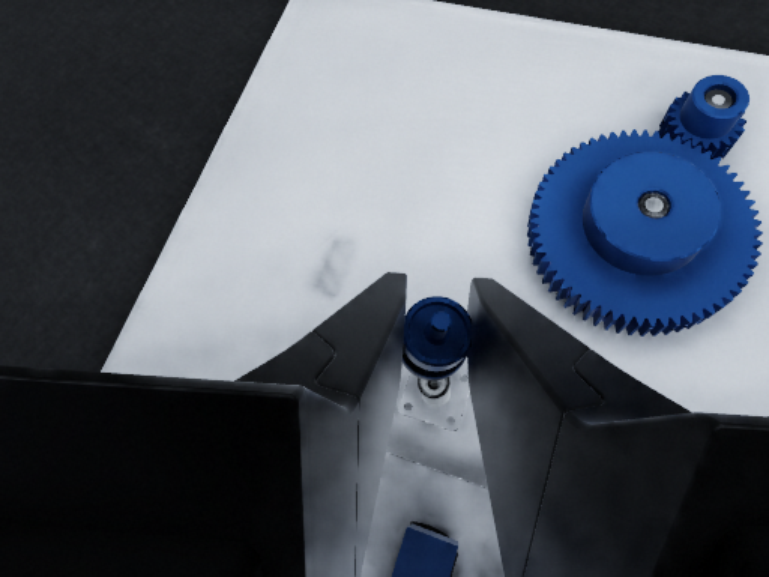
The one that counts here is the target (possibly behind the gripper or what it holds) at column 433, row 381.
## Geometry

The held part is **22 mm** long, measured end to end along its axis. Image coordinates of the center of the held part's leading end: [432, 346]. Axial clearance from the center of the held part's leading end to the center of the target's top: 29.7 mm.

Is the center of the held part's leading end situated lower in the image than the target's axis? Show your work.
Leading end at [432, 346], target at [433, 381]
Gap along the axis ≈ 29.7 mm
Pushed straight on, it lands at [437, 375]
Its miss has a component of 6.3 px up in the image
Scale that way ≈ 3.86 px/mm
Offset = 6.3 / 3.86 = 1.6 mm
Answer: No

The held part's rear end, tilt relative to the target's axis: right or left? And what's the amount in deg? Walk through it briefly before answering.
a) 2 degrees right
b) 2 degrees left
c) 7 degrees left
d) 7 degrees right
Leading end at [432, 346]
20 mm back along its center line: [440, 323]
If it were straight, that would be at [427, 317]
The difference has a component of 12.9 px right
At about 5.72 px/mm, that's 12.9 / 5.72 = 2.3 mm
Its rear end leans asin(2.3 / 20) = 7° that way, so its leading end points left
Answer: d

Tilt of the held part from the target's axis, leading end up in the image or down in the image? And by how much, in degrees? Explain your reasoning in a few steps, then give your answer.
Leading end at [432, 346]
20 mm back along its center line: [440, 323]
If it were straight, that would be at [427, 317]
The difference has a component of 6.4 px down in the image
At about 5.46 px/mm, that's 6.4 / 5.46 = 1.2 mm
Its rear end leans asin(1.2 / 20) = 3° that way, so its leading end points up in the image
Answer: Up, 3 degrees

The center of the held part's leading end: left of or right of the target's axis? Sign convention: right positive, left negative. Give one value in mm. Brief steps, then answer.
Leading end at [432, 346], target at [433, 381]
Gap along the axis ≈ 29.7 mm
Pushed straight on, it lands at [437, 375]
Its miss has a component of 3.9 px right
Scale that way ≈ 3.9 px/mm
Offset = 3.9 / 3.9 = 1.0 mm
Answer: 1.0

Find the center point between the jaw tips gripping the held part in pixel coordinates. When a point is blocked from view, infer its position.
[433, 300]

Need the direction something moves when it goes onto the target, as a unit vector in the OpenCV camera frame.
[0.12, 0.35, 0.93]

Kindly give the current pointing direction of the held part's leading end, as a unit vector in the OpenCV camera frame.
[0.01, 0.29, 0.96]

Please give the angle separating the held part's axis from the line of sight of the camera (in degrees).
12 degrees

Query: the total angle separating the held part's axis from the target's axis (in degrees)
7 degrees
